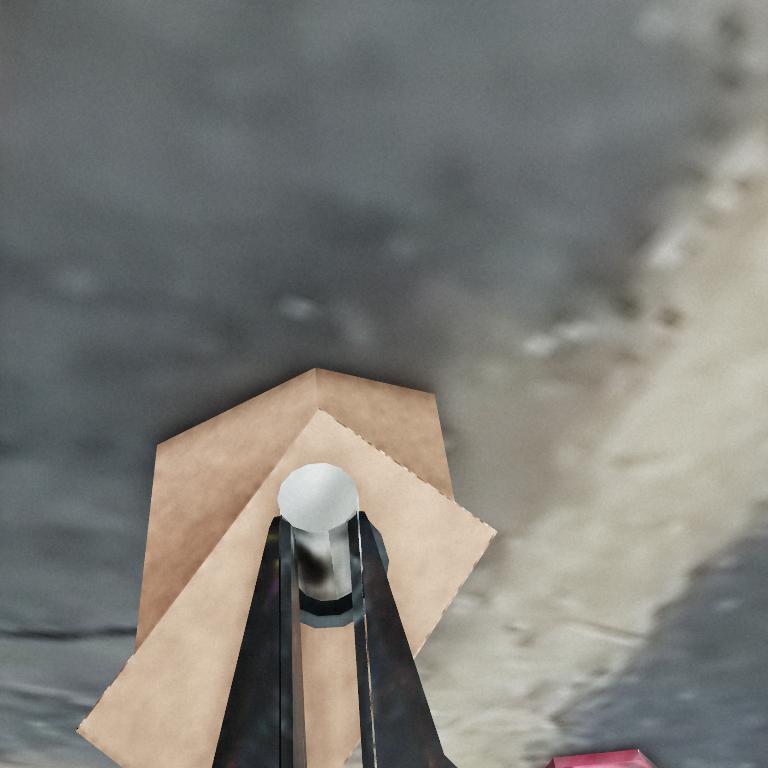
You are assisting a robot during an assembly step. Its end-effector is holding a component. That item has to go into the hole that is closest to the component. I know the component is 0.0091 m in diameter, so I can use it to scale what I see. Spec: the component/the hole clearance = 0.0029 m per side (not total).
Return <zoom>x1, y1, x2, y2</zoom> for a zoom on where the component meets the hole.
<zoom>200, 480, 440, 720</zoom>
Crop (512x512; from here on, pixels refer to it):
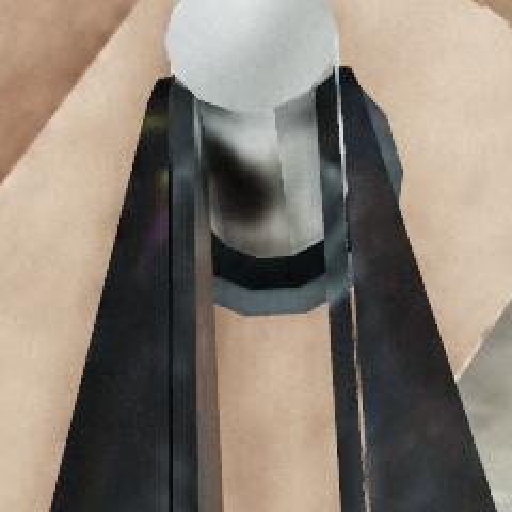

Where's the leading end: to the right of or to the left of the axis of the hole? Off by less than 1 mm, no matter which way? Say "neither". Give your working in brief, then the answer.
Leading end at (273, 188), hole at (269, 179)
Gap along the axis ≈ 16.9 mm
Pushed straight in, it lands at (273, 212)
Its miss has a component of 4.3 px to the right
Scale that way ≈ 14.59 px/mm
Offset = 4.3 / 14.59 = 0.3 mm
So: neither

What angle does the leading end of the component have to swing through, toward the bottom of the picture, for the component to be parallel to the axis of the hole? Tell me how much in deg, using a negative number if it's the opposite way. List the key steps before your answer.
Leading end at (273, 188)
10 mm back along its center line: (261, 106)
If it were straight, that would be at (273, 171)
The difference has a component of 65.7 px toward the top of the picture
At about 18.09 px/mm, that's 65.7 / 18.09 = 3.6 mm
Its rear end leans asin(3.6 / 10) = 21° that way, so its leading end points toward the bottom of the picture
So: -21

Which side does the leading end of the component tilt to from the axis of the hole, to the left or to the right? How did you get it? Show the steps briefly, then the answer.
Leading end at (273, 188)
10 mm back along its center line: (261, 106)
If it were straight, that would be at (273, 171)
The difference has a component of 12.8 px to the left
At about 17.97 px/mm, that's 12.8 / 17.97 = 0.7 mm
Its rear end leans asin(0.7 / 10) = 4° that way, so its leading end points to the right
So: right

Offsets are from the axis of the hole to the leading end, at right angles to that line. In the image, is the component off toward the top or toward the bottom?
Bottom

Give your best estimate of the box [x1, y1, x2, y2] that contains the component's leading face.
[198, 123, 347, 257]

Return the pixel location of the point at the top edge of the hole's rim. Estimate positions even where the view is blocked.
(271, 71)

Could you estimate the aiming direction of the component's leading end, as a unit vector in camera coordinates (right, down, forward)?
[0.02, 0.62, 0.79]
